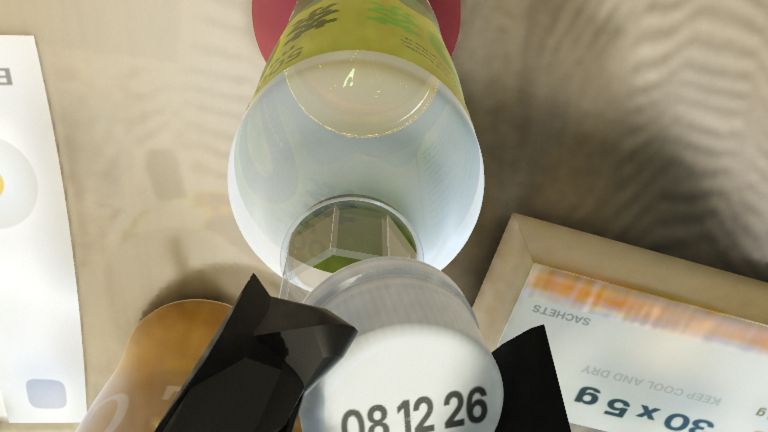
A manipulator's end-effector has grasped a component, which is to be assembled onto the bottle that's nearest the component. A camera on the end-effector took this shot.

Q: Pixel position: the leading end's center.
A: (380, 339)
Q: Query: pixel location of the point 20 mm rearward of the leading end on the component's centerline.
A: (406, 413)
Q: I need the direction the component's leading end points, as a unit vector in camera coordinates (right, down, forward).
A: [-0.19, -0.39, 0.90]
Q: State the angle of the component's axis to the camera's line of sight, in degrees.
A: 34°
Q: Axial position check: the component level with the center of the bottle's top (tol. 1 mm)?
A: no
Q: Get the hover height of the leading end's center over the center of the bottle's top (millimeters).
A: 8.5 mm
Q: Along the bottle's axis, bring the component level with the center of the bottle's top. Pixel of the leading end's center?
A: (380, 311)
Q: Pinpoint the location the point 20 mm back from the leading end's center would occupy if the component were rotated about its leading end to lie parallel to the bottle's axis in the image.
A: (381, 420)
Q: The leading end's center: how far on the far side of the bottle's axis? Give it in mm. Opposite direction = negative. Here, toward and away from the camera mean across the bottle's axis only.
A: -0.3
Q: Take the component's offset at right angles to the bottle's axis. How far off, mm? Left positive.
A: -5.9 mm
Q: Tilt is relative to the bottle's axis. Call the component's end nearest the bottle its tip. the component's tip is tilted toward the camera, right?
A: no
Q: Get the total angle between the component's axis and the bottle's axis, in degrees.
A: 11°
